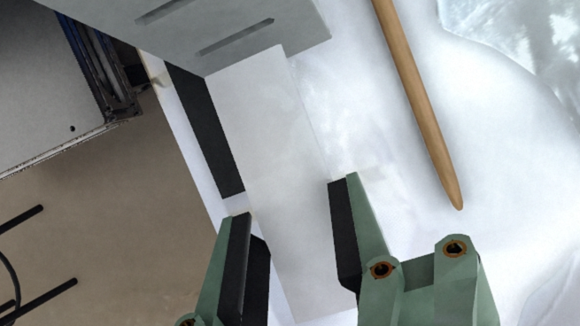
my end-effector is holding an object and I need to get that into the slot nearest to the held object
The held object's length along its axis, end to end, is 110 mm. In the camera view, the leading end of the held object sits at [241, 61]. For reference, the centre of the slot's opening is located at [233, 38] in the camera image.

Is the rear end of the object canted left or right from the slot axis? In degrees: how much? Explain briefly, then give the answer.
Leading end at [241, 61]
50 mm back along its center line: [283, 174]
If it were straight, that would be at [281, 174]
The difference has a component of 1.9 px right
At about 2.46 px/mm, that's 1.9 / 2.46 = 0.8 mm
Its rear end leans asin(0.8 / 50) = 1° that way, so its leading end points left
=> right, 1°
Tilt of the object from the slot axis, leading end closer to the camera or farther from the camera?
closer
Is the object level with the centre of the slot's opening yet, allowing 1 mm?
no
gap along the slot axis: 11.1 mm
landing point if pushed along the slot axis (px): [233, 37]
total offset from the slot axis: 0.8 mm
